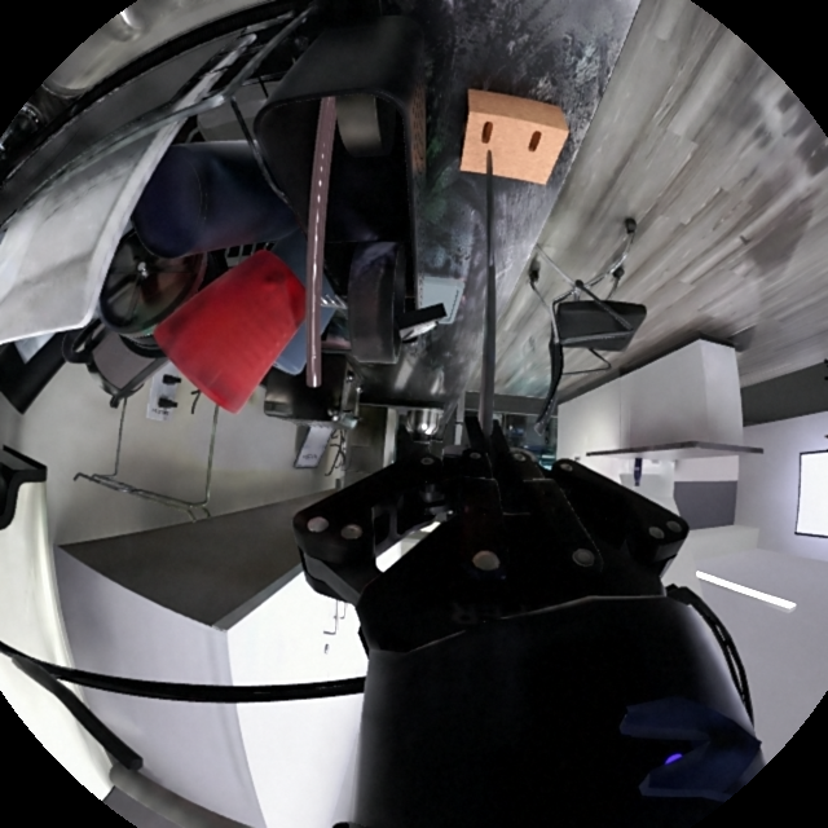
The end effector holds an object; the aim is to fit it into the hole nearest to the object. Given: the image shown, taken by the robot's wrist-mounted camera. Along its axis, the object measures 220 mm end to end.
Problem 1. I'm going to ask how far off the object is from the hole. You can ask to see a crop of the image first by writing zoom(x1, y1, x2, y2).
zoom(430, 80, 580, 230)
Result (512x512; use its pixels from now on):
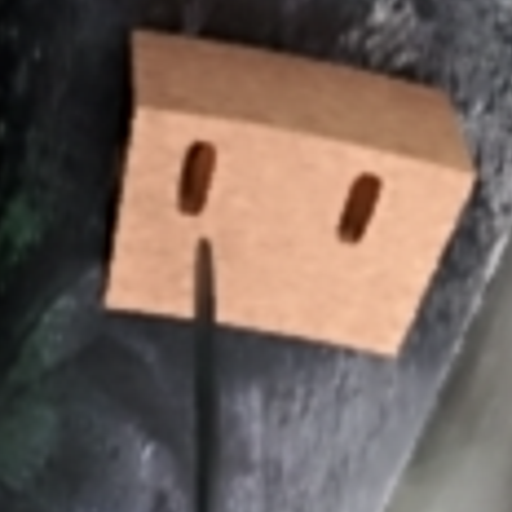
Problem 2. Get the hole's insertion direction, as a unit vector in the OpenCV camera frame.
[0.09, -0.99, 0.14]
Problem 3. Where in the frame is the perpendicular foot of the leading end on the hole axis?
[200, 253]
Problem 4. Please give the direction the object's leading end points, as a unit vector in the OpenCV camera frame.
[0.09, -0.99, 0.13]
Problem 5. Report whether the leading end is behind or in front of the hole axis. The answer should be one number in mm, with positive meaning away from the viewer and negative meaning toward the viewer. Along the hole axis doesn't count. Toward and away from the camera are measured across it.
-2
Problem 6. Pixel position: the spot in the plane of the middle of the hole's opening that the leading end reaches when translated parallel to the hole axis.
[196, 172]
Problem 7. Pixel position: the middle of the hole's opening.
[195, 179]
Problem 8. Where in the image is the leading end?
[201, 246]
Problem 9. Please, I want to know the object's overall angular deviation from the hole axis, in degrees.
0
